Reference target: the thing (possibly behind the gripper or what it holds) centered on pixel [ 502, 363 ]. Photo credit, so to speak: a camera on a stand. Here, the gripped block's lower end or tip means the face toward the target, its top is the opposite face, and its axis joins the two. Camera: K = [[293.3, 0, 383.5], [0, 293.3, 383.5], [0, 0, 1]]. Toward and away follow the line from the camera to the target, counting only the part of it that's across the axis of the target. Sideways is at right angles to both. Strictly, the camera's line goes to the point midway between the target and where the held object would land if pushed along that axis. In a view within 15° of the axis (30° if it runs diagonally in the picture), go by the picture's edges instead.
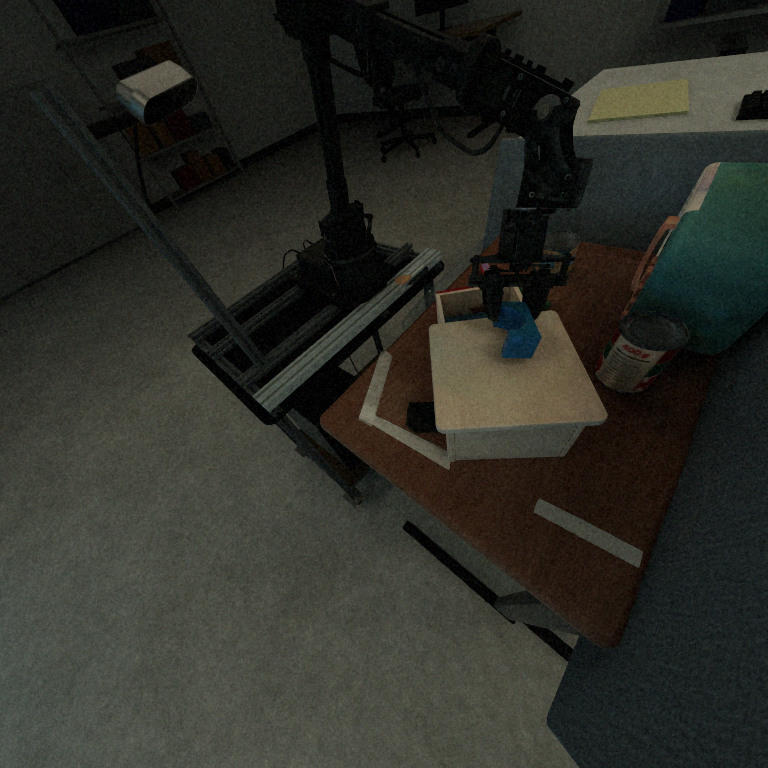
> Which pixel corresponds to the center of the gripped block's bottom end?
(510, 339)
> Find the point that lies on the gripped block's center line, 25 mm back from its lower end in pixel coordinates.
(517, 320)
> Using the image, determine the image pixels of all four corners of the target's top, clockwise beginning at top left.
(428, 324), (556, 308), (611, 419), (436, 430)
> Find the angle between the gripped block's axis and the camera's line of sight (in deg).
52.9°
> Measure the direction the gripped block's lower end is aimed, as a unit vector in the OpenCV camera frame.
[0.03, 0.66, 0.75]
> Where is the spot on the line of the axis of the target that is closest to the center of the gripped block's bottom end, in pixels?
(504, 355)
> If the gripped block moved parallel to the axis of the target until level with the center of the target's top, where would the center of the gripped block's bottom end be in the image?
(509, 346)
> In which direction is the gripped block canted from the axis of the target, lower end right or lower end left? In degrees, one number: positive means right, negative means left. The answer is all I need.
-7.8
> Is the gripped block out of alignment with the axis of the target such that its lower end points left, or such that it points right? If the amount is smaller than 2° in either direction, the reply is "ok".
Left
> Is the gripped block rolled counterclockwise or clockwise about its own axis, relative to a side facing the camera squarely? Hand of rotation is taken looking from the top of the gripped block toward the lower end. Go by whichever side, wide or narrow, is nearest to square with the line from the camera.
Counterclockwise
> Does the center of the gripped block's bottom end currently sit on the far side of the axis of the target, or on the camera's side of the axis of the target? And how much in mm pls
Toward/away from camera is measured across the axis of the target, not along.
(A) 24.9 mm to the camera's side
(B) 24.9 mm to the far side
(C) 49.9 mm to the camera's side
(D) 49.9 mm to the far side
B
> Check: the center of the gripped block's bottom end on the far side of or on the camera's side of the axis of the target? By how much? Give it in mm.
Far side, 24.9 mm
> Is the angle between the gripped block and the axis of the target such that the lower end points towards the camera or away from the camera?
Towards
